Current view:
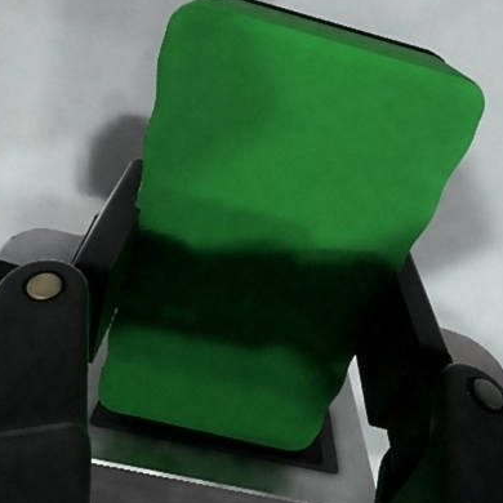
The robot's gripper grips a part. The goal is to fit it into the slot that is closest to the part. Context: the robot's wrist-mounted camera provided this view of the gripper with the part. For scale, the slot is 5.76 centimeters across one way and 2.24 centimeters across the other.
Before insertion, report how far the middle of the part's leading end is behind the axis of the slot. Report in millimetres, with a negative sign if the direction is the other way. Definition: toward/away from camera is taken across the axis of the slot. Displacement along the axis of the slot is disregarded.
-3
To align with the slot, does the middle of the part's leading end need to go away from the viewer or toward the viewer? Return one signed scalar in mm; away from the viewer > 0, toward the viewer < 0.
3
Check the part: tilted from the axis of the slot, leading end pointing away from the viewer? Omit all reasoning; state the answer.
Yes
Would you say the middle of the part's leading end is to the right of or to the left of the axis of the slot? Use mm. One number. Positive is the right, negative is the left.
-4
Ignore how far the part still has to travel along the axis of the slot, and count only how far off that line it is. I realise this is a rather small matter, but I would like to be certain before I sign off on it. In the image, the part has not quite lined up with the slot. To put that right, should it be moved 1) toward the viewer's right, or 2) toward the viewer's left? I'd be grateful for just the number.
1
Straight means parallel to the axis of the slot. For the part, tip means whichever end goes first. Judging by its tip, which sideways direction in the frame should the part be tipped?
Right
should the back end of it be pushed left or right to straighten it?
left
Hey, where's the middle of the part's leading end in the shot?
[207, 394]
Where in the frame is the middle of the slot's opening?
[220, 404]
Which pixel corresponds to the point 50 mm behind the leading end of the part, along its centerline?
[256, 253]
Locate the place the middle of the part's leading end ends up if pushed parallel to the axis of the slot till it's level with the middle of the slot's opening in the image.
[203, 409]
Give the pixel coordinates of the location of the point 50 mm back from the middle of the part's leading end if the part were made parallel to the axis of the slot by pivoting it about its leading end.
[253, 237]
